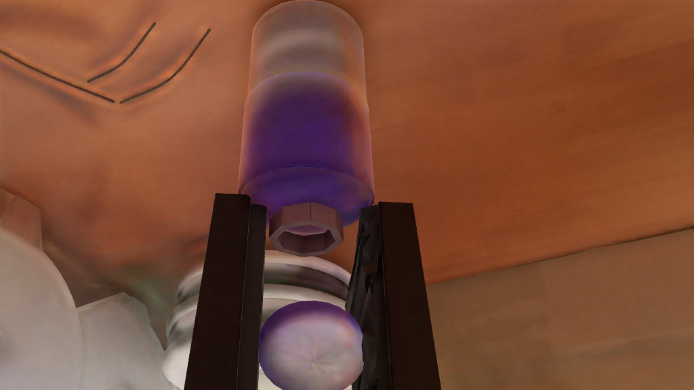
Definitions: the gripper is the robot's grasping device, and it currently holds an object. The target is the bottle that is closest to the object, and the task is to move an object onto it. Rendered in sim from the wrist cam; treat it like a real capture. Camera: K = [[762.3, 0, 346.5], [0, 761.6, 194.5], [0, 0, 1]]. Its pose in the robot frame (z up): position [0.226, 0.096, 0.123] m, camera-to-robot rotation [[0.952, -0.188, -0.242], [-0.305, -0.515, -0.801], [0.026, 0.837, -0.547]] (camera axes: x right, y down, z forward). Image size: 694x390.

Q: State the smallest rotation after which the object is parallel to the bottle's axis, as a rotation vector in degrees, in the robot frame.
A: [30, -12, 0]
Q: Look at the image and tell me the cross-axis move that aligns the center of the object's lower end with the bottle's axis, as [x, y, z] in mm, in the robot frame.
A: [0.3, 3.5, 0.0]
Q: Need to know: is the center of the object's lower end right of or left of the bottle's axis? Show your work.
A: Leading end at (311, 336), bottle at (306, 239)
Gap along the axis ≈ 17.5 mm
Pushed straight on, it lands at (311, 248)
Its miss has a component of 5.2 px right
Scale that way ≈ 5.43 px/mm
Offset = 5.2 / 5.43 = 1.0 mm
Final answer: right
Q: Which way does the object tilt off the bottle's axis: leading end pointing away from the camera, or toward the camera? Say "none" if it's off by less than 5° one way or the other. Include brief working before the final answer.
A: If it were straight, the object would be seen about 67° from end-on
It's seen about 35° from end-on
Its rear end leans 67 - 35 = 32° toward the camera, so its leading end points away from the camera
Final answer: away
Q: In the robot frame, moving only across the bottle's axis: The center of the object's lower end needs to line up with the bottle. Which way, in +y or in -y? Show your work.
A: Move right ≈ -1.0 mm, along [0.94, -0.35, 0.00]
Move away from the camera ≈ -3.4 mm, along [-0.35, -0.94, 0.00]
y: -1.0 × -0.35 + -3.4 × -0.94 = 3.5 mm
Final answer: +y
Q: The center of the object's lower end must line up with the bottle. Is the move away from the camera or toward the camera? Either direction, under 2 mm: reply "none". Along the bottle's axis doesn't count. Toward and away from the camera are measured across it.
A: toward
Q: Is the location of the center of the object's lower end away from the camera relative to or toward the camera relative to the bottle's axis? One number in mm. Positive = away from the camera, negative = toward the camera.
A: 3.4
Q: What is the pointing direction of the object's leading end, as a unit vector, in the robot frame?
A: [-0.21, -0.50, -0.84]
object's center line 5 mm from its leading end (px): (312, 353)
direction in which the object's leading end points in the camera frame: [-0.07, -0.41, 0.91]
